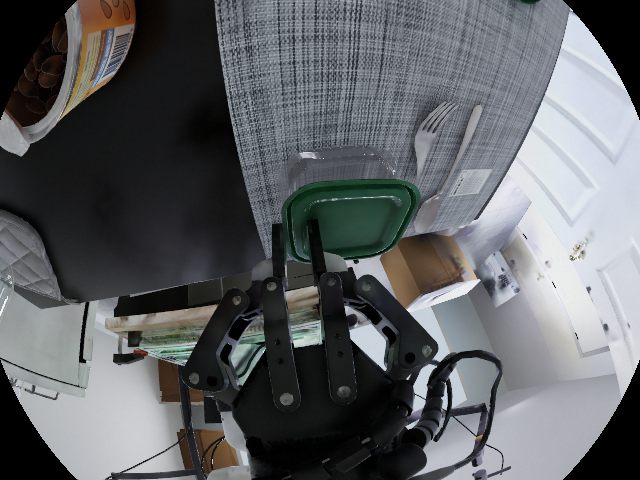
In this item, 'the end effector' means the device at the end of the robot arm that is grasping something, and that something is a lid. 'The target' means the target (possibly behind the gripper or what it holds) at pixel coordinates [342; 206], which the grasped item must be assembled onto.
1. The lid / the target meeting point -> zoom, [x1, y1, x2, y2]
[220, 80, 450, 310]
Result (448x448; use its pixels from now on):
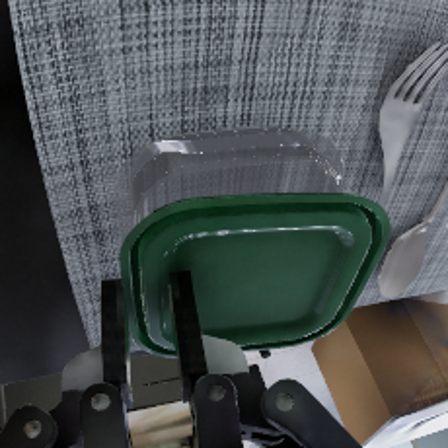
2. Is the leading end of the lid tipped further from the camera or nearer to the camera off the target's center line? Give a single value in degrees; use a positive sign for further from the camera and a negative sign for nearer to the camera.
0.0
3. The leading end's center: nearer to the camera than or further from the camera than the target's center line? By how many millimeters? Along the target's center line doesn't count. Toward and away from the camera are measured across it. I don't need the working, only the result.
6.9 mm nearer
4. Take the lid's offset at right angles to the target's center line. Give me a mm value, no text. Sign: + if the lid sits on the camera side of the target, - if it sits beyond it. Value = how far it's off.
6.9
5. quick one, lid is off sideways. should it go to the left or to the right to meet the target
to the right
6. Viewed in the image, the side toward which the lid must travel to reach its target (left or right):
Right
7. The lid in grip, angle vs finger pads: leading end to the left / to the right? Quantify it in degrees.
Unclear from this view: probably between 6.0° left and 25.0° right. A closer look or another angle would help.
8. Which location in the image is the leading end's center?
(250, 280)
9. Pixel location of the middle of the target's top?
(239, 245)
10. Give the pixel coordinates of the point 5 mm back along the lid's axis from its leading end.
(253, 292)
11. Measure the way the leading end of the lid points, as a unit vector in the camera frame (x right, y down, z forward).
[-0.13, -0.83, 0.55]
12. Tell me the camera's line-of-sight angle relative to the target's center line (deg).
49.6
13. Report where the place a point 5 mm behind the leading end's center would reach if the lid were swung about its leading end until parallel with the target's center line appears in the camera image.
(255, 291)
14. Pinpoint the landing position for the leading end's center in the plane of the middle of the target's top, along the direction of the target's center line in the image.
(231, 236)
